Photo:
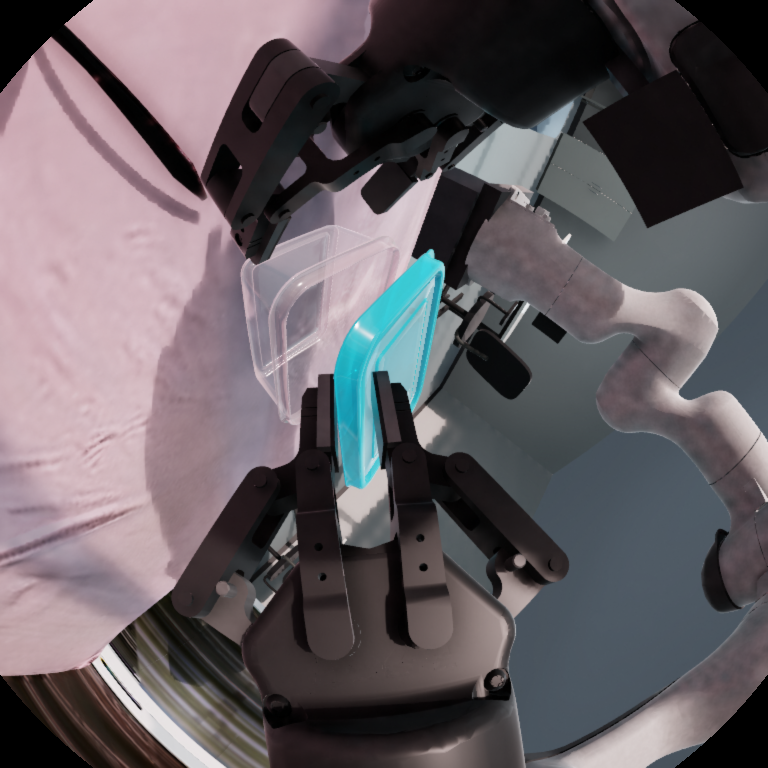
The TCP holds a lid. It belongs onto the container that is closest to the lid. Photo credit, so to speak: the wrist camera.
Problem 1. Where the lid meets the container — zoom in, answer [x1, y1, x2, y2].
[120, 80, 500, 460]
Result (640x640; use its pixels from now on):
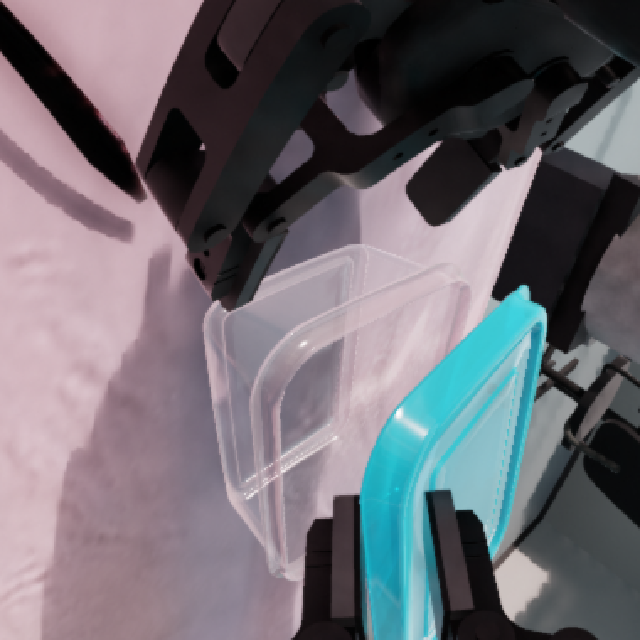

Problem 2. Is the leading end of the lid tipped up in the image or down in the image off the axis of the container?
down

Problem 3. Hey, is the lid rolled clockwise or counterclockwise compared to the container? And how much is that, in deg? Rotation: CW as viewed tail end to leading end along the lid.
counterclockwise, 1 degree

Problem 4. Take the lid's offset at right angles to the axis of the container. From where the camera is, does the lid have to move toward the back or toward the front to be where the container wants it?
back

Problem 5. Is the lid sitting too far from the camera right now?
No

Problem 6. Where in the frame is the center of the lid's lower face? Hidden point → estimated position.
[449, 505]

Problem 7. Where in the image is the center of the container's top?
[372, 443]

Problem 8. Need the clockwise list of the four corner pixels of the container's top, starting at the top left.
[272, 369], [482, 266], [423, 482], [286, 595]

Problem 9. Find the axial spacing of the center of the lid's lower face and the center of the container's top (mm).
43.1 mm

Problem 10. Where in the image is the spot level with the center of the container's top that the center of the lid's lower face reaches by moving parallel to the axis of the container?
[366, 441]
